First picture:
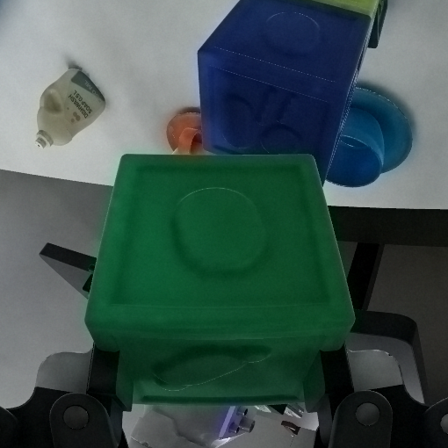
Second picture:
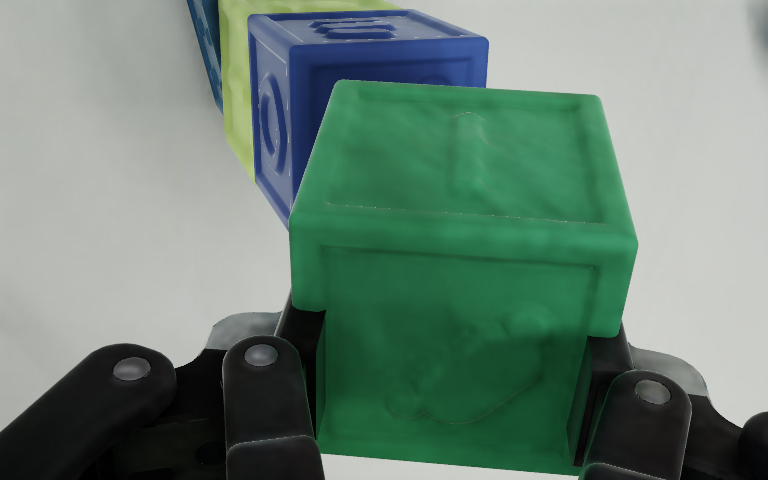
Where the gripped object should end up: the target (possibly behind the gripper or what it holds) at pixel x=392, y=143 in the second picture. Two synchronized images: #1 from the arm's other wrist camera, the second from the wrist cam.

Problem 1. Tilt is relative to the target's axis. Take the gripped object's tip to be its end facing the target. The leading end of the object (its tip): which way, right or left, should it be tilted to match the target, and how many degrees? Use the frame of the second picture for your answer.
Left, 25°

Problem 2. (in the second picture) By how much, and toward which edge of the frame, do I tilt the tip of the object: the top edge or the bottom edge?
10° toward the bottom edge

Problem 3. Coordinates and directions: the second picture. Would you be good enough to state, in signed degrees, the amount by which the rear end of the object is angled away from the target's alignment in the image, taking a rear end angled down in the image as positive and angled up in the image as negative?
+10°
